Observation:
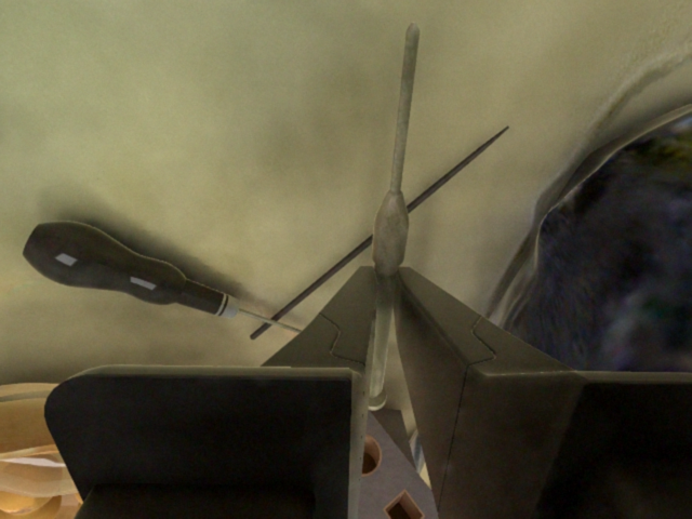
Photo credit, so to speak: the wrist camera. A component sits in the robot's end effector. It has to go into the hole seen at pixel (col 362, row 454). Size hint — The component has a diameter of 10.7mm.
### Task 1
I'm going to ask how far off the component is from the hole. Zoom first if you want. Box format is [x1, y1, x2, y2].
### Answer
[270, 299, 490, 519]
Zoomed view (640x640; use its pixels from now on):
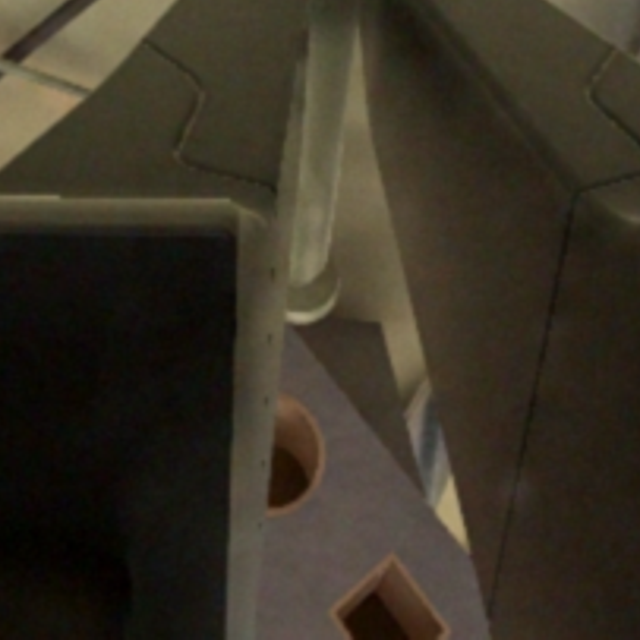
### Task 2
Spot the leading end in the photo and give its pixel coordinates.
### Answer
(295, 291)
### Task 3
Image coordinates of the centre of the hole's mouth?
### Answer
(268, 451)
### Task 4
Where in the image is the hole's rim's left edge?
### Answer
(217, 444)
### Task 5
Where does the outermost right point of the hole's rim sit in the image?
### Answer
(318, 459)
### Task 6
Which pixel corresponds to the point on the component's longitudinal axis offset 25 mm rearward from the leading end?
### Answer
(308, 177)
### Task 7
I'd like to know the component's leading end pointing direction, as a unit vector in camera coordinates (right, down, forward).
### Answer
[-0.01, 0.76, 0.65]
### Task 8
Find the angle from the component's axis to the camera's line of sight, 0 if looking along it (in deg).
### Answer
30
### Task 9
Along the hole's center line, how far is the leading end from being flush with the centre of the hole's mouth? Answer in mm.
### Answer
Can't tell exactly from nearly end-on: roughly 21 to 40 mm. A side view would help.
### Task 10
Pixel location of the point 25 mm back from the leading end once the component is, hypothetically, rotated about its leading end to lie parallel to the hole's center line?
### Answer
(304, 210)
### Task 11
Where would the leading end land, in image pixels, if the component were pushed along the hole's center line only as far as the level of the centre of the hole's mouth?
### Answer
(288, 360)
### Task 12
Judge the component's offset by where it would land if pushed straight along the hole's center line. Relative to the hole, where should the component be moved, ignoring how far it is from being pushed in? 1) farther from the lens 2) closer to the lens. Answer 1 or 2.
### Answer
2
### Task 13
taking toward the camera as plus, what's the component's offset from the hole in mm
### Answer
-13 mm
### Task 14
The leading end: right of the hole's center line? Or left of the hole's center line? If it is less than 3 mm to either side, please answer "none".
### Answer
none
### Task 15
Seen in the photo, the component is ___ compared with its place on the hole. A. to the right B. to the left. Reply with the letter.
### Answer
A
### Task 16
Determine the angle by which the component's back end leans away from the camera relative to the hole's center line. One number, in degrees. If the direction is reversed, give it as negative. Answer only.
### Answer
10
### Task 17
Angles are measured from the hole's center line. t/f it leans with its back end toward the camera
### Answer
false
